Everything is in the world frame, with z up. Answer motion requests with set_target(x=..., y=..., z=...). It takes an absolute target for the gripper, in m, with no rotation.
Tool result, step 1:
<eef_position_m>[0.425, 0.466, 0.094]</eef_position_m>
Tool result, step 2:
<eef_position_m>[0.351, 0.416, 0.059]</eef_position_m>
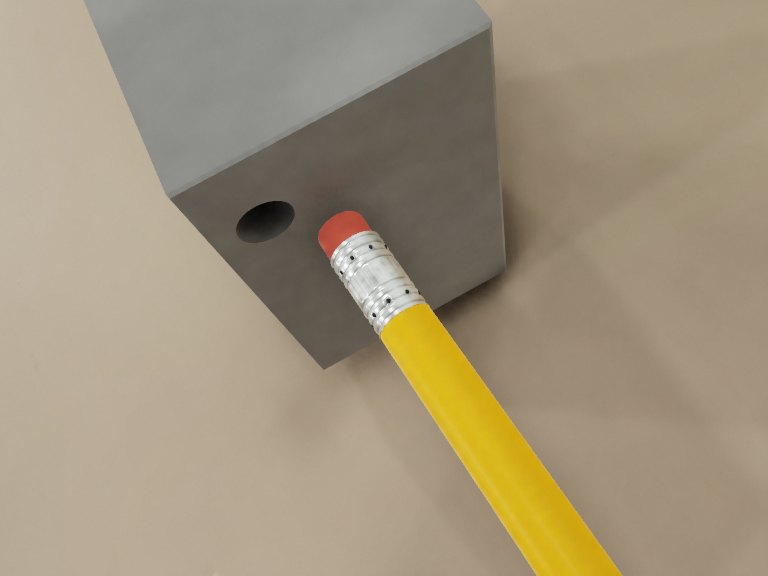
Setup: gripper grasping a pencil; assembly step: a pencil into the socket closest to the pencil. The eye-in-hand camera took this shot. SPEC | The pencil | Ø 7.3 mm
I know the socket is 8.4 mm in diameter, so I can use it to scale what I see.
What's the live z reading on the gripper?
0.059 m
